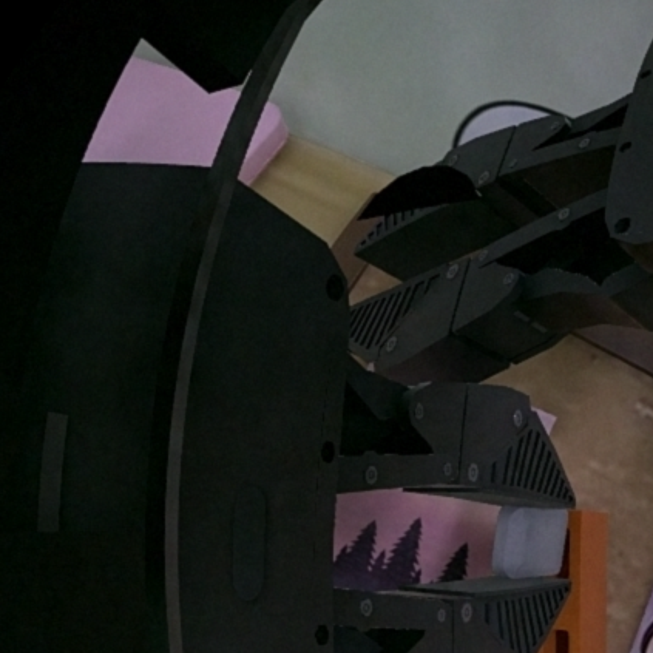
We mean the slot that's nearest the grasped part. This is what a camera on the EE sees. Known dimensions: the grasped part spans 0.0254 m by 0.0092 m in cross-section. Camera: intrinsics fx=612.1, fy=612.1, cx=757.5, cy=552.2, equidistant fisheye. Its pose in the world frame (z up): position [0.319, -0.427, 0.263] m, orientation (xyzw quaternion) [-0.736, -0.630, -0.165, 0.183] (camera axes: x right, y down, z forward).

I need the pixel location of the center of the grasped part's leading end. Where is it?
(554, 540)

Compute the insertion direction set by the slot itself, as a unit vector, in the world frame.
[0.00, 0.55, -0.84]

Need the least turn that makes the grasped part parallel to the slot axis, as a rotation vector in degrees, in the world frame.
[1, -1, 0]

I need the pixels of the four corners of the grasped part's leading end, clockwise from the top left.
(548, 508), (570, 511), (561, 572), (539, 568)

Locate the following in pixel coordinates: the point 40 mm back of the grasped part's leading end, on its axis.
(508, 542)

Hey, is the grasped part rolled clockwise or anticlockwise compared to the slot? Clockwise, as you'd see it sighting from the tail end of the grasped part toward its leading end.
Clockwise

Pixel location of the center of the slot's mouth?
(556, 562)

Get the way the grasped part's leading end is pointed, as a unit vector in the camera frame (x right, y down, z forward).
[0.06, -0.03, 1.00]

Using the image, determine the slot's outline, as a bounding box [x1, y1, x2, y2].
[543, 527, 570, 598]

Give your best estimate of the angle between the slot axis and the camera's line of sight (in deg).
23°

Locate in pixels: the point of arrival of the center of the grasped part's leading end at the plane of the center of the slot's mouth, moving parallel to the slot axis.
(554, 540)

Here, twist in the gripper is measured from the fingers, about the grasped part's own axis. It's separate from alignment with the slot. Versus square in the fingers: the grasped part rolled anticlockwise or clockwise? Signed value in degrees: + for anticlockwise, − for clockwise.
-7

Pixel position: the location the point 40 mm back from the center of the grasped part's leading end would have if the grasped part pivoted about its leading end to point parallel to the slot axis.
(507, 540)

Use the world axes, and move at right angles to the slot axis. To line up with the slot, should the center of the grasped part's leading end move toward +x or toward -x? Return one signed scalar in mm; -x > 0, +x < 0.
-9
